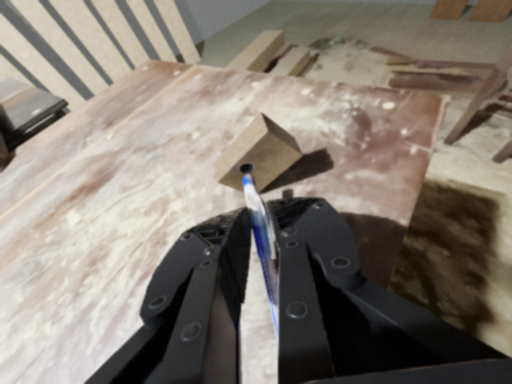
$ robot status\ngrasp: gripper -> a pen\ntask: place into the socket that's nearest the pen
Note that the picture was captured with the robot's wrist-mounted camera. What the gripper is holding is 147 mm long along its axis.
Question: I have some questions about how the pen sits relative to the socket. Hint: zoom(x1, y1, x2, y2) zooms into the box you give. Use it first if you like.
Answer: zoom(200, 130, 300, 230)
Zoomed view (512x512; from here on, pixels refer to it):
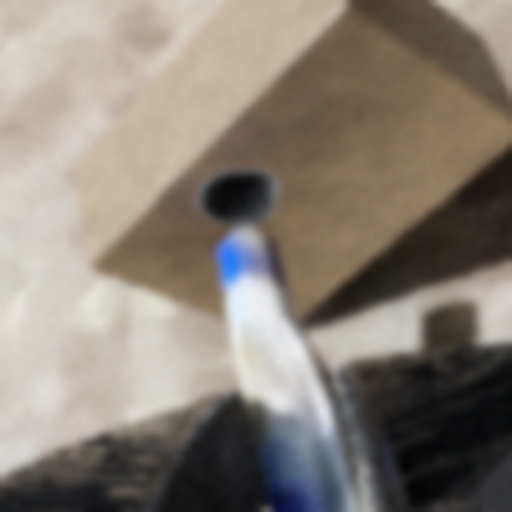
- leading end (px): (245, 237)
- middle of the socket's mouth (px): (237, 199)
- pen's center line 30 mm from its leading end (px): (287, 427)
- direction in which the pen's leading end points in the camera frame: [-0.20, -0.88, 0.43]
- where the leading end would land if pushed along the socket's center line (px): (238, 207)
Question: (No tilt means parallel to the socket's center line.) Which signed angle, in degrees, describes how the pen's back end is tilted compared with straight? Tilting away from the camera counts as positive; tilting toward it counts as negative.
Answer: +11.1°
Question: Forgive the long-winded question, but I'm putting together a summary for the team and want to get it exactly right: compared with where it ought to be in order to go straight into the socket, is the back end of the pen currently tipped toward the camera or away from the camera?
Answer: Away
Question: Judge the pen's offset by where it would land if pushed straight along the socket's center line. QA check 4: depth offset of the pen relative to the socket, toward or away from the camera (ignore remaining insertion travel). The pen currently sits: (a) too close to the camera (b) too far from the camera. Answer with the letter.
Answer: b
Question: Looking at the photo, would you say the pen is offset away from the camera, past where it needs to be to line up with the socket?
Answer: Yes
